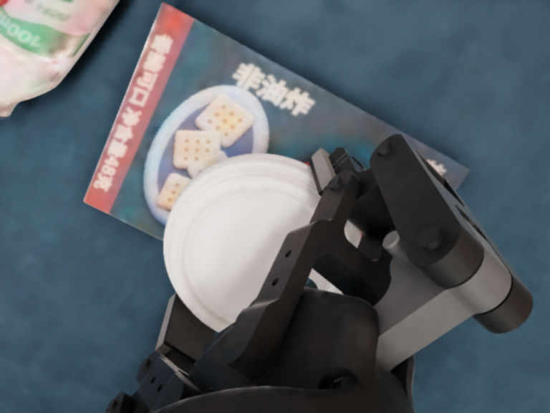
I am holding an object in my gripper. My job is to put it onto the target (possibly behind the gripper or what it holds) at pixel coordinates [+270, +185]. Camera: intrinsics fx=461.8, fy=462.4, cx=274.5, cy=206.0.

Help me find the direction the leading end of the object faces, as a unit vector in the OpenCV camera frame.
[0.09, -0.31, 0.95]
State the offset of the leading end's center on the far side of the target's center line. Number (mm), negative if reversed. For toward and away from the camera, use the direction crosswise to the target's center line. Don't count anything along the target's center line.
24
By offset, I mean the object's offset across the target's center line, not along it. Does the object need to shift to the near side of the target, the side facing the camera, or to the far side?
near
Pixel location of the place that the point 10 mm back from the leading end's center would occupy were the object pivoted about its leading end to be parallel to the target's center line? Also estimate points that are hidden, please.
(260, 260)
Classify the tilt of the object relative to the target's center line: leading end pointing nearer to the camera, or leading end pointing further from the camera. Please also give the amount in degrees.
3 degrees nearer
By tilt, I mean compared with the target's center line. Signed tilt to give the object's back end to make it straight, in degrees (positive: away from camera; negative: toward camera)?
-3°
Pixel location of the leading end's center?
(261, 250)
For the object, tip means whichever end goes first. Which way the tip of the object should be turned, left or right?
It should be turned to the left.
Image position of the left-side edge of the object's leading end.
(166, 229)
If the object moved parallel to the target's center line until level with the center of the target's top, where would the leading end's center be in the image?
(264, 235)
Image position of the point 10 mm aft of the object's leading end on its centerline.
(259, 260)
